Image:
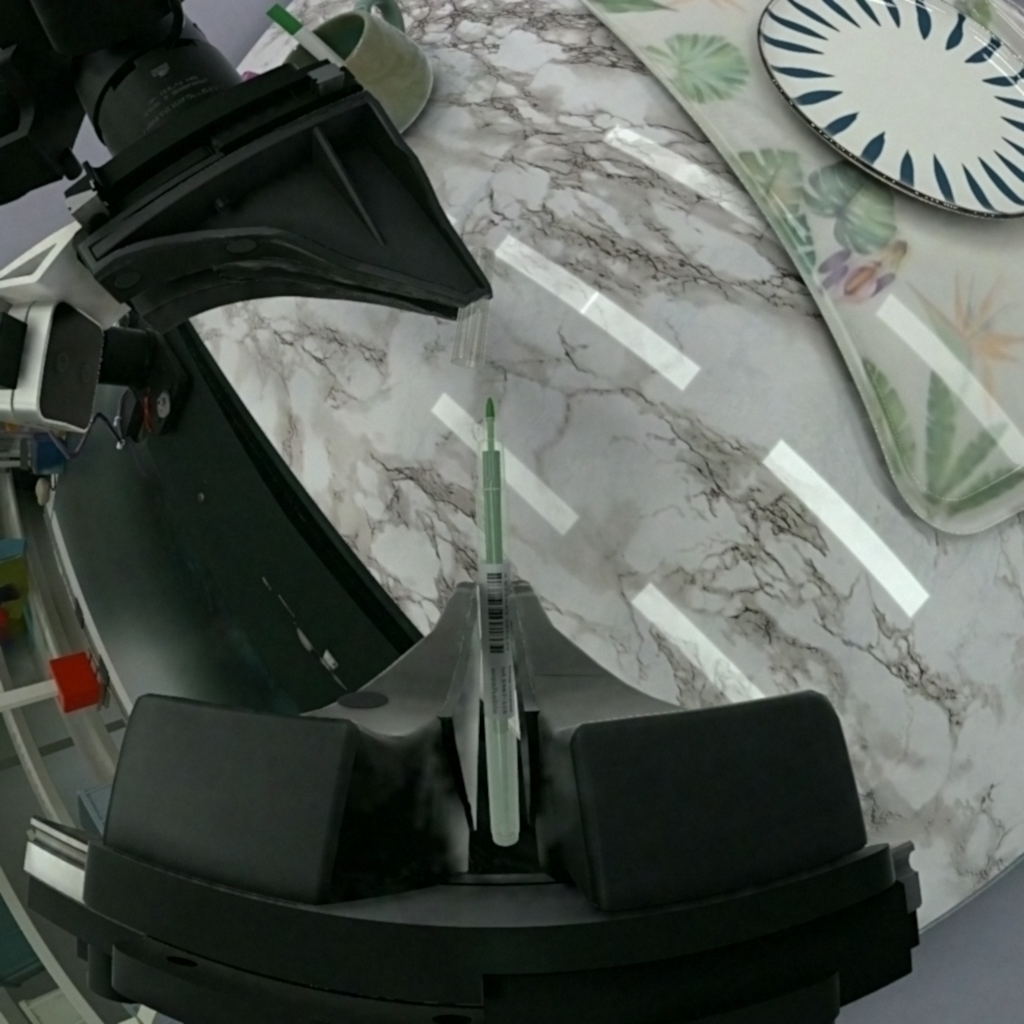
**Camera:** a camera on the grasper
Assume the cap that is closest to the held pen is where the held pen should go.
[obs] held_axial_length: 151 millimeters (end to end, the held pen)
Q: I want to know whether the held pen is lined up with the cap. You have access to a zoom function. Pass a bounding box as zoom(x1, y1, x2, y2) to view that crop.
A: zoom(390, 310, 580, 500)
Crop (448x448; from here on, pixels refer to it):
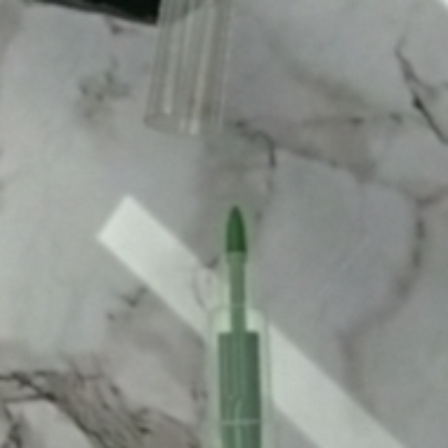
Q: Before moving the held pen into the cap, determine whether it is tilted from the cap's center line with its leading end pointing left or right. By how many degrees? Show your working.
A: Leading end at x=235, y=205
20 mm back along its center line: x=239, y=365
If it were straight, that would be at x=217, y=363
The difference has a component of 22.2 px right
At about 8.13 px/mm, that's 22.2 / 8.13 = 2.7 mm
Its tail end leans asin(2.7 / 20) = 8° that way, so its leading end points left
Answer: Left, 8°
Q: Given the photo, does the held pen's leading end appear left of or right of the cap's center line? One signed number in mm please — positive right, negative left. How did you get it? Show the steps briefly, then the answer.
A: Leading end at x=235, y=205, cap at x=181, y=126
Gap along the axis ≈ 12.4 mm
Pushed straight in, it lands at x=246, y=111
Its miss has a component of 62.6 px right
Scale that way ≈ 7.68 px/mm
Offset = 62.6 / 7.68 = 8.2 mm
Answer: +8.2
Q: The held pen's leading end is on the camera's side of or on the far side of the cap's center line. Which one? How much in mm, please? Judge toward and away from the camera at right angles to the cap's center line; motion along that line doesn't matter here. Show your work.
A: Leading end at x=235, y=205, cap at x=181, y=126
Gap along the axis ≈ 12.4 mm
Pushed straight in, it lands at x=246, y=111
Its miss has a component of 22.2 px towards the camera
Scale that way ≈ 2.22 px/mm
Offset = 22.2 / 2.22 = 10.0 mm
Answer: Camera's side, 10.0 mm
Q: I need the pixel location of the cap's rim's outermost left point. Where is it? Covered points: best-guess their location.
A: x=149, y=122
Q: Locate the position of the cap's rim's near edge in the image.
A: x=181, y=116
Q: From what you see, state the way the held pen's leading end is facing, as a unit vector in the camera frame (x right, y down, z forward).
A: [-0.03, -1.00, -0.06]
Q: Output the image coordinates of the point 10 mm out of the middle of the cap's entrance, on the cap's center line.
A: x=172, y=197
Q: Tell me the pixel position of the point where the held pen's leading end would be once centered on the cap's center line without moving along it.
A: x=170, y=215
